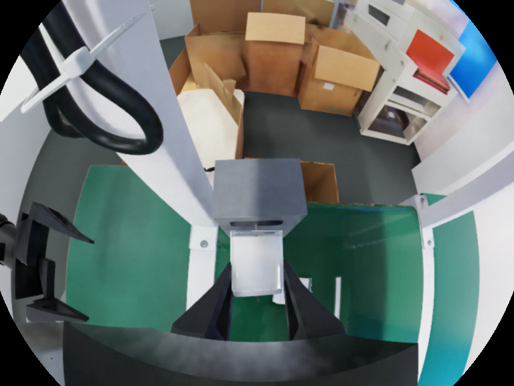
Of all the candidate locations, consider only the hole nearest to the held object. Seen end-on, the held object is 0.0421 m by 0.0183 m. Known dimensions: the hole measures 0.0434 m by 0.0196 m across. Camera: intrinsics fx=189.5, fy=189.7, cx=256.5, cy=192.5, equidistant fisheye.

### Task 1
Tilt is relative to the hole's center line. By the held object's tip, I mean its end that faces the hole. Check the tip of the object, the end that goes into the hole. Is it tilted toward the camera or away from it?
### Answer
Toward the camera
